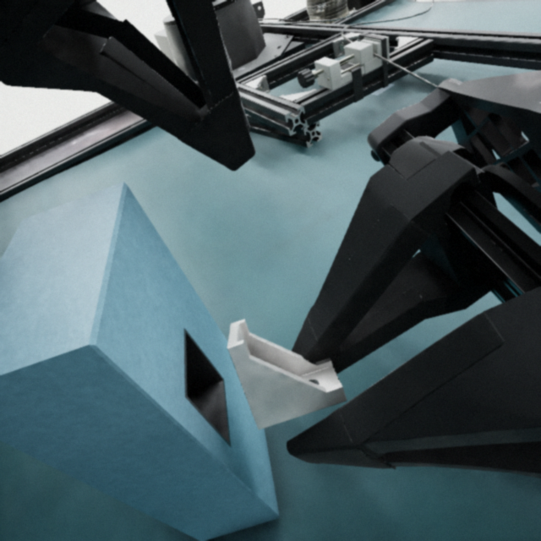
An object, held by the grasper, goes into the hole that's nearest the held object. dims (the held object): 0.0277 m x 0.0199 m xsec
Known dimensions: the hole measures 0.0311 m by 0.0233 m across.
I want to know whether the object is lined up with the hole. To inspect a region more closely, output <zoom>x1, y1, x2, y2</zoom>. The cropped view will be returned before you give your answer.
<zoom>120, 260, 360, 500</zoom>
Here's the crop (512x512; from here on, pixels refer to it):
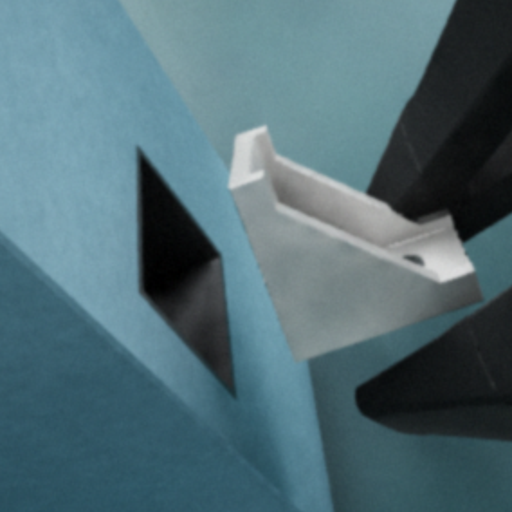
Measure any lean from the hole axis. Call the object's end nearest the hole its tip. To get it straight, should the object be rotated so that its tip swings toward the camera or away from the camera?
Away from the camera
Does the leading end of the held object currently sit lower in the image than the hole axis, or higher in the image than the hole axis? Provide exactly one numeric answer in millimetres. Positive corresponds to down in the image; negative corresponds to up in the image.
-1
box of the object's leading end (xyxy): [227, 133, 295, 364]
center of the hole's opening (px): x=187, y=272
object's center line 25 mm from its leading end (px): x=426, y=190
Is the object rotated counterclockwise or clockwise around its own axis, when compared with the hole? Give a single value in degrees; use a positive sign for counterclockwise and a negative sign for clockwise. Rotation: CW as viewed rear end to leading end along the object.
-28
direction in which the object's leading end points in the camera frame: [-0.95, 0.31, 0.03]
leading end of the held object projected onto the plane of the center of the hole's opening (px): x=186, y=268
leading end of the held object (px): x=263, y=242
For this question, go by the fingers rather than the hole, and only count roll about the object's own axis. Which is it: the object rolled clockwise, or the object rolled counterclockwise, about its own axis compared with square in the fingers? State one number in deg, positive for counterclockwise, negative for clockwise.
-29
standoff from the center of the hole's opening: 12 mm
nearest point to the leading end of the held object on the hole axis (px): x=264, y=246
